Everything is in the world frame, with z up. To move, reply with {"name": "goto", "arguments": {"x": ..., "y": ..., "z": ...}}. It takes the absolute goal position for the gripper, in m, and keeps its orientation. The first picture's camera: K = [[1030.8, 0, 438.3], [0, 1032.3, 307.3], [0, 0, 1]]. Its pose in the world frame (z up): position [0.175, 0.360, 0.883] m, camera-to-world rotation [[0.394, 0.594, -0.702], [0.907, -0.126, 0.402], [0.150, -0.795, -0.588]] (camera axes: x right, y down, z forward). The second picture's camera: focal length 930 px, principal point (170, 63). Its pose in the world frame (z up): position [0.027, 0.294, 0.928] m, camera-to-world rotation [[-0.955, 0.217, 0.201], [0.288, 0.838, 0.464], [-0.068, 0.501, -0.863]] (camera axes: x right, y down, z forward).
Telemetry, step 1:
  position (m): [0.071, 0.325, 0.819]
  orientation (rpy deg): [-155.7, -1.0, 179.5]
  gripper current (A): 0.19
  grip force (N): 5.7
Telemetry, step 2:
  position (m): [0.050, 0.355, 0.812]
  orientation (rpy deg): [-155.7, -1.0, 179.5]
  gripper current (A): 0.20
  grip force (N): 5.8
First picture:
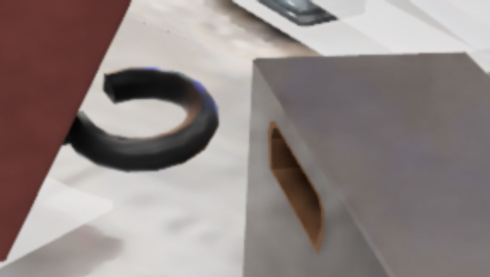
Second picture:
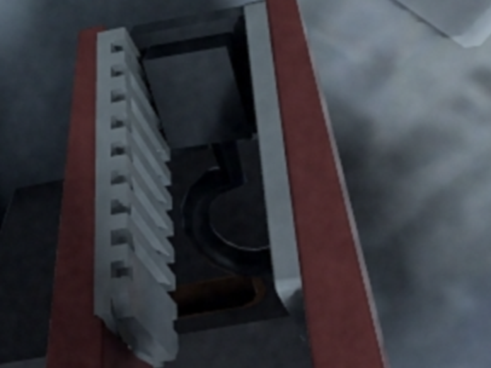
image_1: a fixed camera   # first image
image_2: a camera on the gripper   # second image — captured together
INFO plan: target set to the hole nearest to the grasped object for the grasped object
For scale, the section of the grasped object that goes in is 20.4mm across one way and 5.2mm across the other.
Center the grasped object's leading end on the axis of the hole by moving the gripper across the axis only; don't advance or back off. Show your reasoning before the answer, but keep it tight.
Now at [0.050, 0.355, 0.812]
Move by [0.014, 0.000, -0.005]
x: 0.050 + 0.014 = 0.064
y: 0.355 + 0.000 = 0.355
z: 0.812 - 0.005 = 0.807
=> {"name": "goto", "arguments": {"x": 0.064, "y": 0.355, "z": 0.807}}

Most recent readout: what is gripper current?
0.20 A

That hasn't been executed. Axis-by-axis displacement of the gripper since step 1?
[-0.021, 0.030, -0.007]
